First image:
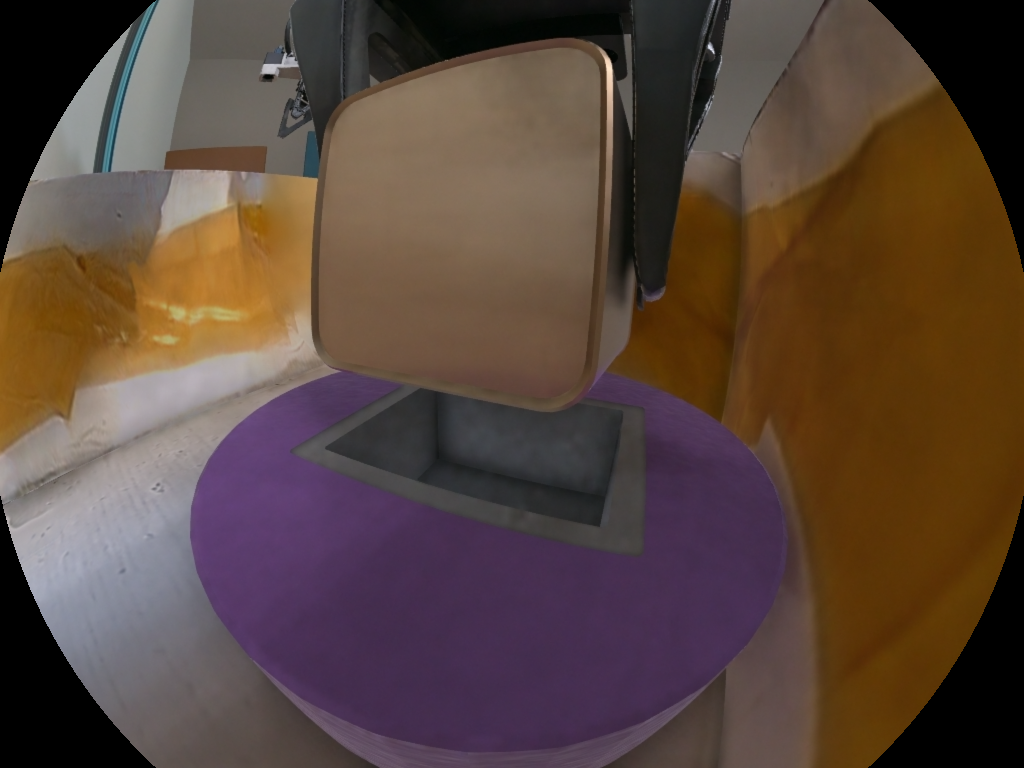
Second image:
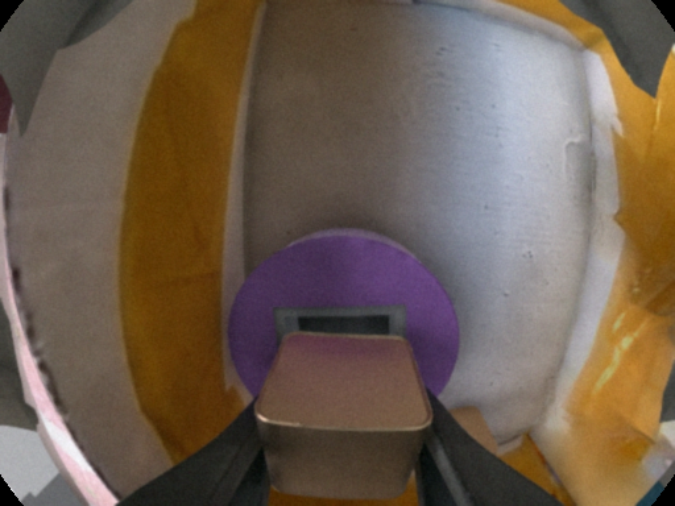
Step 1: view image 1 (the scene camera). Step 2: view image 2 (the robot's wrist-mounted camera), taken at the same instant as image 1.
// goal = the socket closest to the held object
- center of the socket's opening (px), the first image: (492, 429)
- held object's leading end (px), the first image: (484, 364)
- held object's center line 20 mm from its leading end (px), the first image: (490, 251)
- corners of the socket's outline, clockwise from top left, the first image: (321, 447), (436, 378), (623, 410), (610, 528)
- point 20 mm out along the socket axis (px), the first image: (497, 322)
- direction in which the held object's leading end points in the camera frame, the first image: [-0.06, 0.96, 0.26]
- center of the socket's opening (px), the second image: (341, 357)
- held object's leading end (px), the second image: (344, 374)
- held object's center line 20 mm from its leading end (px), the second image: (343, 408)
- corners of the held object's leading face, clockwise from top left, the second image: (291, 329), (402, 334), (389, 408), (295, 403)
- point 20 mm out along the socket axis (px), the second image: (337, 384)
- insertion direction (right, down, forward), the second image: [0.07, -0.18, 0.98]
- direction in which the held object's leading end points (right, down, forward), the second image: [0.05, -0.24, 0.97]
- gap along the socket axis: 12 mm
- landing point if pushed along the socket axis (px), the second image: (346, 358)
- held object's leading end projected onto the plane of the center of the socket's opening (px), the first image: (482, 425)

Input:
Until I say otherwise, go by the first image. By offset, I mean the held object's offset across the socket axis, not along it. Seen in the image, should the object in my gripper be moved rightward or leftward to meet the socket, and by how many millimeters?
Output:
Rightward, 2 mm

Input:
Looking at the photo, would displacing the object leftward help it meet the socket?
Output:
No

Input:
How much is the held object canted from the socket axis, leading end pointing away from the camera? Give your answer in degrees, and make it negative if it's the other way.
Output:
-4

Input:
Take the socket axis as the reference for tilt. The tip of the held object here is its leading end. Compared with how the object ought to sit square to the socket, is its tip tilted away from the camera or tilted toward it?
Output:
Toward it

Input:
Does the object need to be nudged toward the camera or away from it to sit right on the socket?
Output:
Toward it

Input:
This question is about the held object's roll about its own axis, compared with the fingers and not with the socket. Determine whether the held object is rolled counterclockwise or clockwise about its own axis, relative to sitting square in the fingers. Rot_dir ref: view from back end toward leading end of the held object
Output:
clockwise

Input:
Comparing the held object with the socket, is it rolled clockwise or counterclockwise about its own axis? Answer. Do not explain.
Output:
clockwise

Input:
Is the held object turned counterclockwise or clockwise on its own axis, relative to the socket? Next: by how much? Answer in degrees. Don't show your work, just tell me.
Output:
5 deg clockwise
